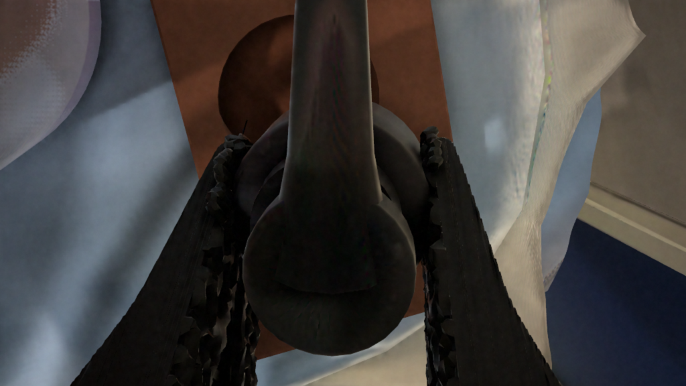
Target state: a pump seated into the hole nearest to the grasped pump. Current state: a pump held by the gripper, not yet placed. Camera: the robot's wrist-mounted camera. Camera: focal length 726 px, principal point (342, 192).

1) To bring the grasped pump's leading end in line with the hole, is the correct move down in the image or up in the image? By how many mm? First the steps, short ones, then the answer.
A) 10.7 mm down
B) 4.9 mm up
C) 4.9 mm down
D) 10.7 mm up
Leading end at (339, 187), hole at (300, 99)
Gap along the axis ≈ 31.0 mm
Pushed straight in, it lands at (309, 150)
Its miss has a component of 51.5 px down in the image
Scale that way ≈ 4.81 px/mm
Offset = 51.5 / 4.81 = 10.7 mm
Answer: D
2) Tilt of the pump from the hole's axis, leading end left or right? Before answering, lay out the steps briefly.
Leading end at (339, 187)
30 mm back along its center line: (321, 243)
If it were straight, that would be at (386, 245)
The difference has a component of 63.5 px left
At about 7.62 px/mm, that's 63.5 / 7.62 = 8.3 mm
Its back end leans asin(8.3 / 30) = 16° that way, so its leading end points right
Answer: Right
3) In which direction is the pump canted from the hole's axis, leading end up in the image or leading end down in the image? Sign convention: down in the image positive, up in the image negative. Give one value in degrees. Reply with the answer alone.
1
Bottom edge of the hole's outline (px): (301, 179)
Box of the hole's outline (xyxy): [218, 14, 379, 178]
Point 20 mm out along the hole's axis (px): (317, 114)
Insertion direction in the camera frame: [-0.21, -0.26, 0.94]
